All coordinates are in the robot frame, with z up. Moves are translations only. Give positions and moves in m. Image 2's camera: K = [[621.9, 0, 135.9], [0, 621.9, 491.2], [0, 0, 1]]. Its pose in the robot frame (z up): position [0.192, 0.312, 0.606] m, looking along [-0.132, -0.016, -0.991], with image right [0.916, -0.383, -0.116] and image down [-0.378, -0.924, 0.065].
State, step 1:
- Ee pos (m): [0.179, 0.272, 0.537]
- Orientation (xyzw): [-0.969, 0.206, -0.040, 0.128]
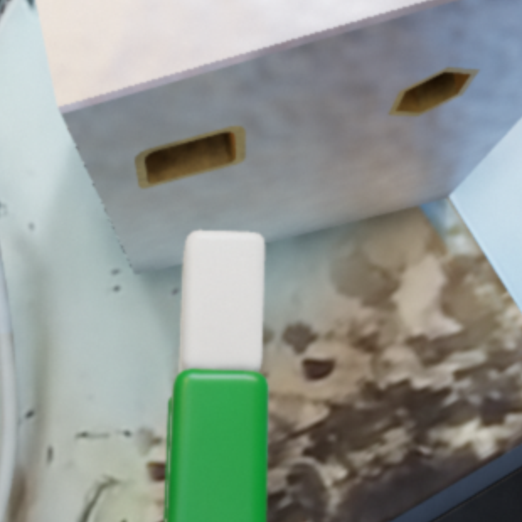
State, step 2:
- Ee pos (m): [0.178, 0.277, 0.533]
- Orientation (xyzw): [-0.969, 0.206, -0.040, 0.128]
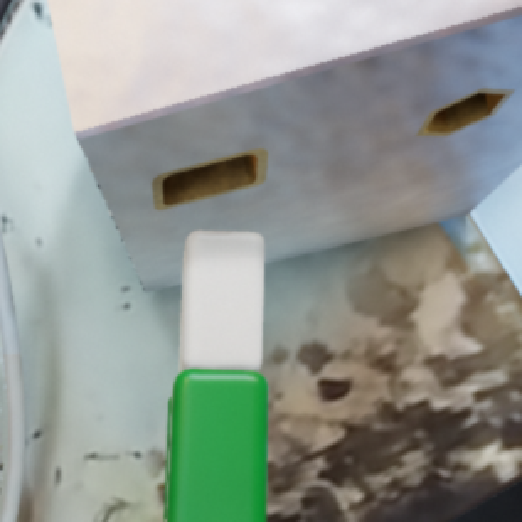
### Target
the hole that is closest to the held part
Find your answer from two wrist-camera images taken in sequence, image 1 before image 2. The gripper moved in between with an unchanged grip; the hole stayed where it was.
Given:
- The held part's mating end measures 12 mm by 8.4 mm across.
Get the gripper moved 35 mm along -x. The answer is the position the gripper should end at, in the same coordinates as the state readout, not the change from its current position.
[0.143, 0.277, 0.533]
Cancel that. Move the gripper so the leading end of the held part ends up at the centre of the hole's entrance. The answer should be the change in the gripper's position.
[0.002, 0.010, -0.005]
